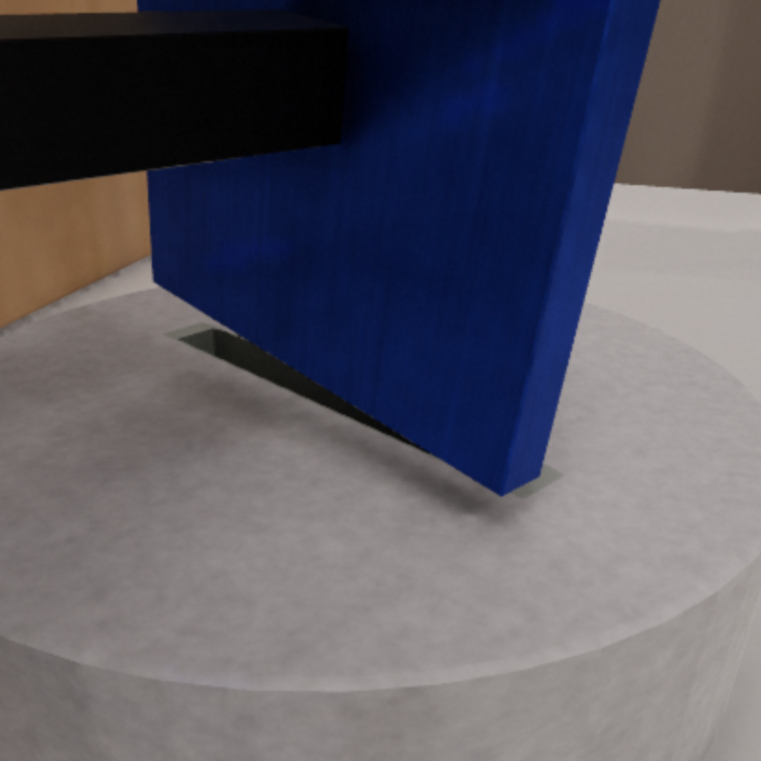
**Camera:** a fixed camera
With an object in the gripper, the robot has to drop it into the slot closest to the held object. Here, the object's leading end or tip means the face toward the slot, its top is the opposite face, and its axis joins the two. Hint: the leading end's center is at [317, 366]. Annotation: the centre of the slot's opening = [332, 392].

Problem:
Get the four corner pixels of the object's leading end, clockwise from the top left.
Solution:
[151, 282], [190, 274], [540, 478], [501, 498]
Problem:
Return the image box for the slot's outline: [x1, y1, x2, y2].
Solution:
[176, 327, 540, 486]
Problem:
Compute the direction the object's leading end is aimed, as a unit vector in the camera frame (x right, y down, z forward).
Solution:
[-0.09, 0.79, 0.60]
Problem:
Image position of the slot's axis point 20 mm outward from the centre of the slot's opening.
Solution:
[330, 270]
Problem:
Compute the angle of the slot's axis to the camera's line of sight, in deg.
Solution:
66°
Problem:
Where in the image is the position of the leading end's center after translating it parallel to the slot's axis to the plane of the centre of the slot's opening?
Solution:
[319, 429]
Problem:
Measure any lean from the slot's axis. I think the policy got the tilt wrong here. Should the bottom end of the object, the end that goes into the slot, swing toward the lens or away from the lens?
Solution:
toward
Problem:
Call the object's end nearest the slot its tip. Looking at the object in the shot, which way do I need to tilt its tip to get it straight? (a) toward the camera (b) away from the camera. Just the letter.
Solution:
a
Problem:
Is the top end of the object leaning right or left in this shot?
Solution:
Right.
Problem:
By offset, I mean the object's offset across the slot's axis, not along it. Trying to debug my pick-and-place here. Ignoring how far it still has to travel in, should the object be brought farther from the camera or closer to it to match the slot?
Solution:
Farther
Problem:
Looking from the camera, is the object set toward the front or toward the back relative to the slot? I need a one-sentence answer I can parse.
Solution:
It is set toward the front.
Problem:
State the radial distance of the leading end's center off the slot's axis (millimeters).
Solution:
14 mm
